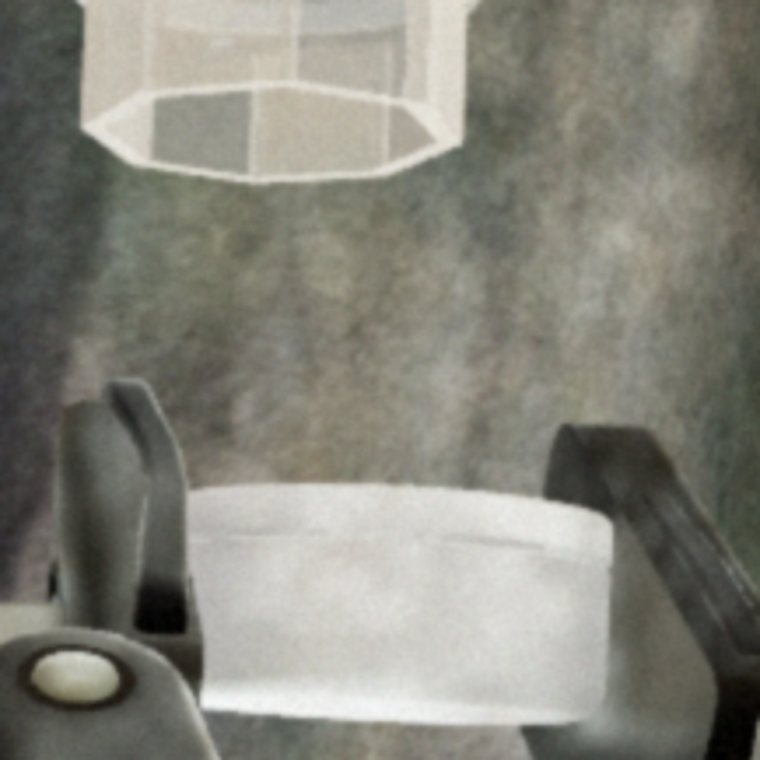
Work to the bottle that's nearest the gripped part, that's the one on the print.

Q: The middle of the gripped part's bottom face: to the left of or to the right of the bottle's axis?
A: right
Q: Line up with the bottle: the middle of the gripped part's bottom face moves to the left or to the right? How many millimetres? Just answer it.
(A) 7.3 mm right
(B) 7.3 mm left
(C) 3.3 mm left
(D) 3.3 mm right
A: B
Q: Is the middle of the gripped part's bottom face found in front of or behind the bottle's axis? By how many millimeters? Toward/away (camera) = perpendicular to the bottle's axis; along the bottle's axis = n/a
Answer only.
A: behind, 5.4 mm
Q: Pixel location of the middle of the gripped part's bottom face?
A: (377, 515)
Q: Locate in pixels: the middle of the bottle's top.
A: (272, 136)
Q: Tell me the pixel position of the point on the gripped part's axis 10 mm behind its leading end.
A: (370, 675)
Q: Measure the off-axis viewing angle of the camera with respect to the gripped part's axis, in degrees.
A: 83 deg
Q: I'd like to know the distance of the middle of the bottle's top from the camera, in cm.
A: 15.9 cm
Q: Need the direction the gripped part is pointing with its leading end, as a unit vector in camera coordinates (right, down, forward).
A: [0.06, -0.99, 0.09]
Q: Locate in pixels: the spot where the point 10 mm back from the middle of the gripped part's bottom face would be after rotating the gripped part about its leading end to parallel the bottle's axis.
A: (372, 675)
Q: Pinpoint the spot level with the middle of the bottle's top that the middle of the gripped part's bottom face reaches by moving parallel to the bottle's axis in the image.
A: (389, 161)
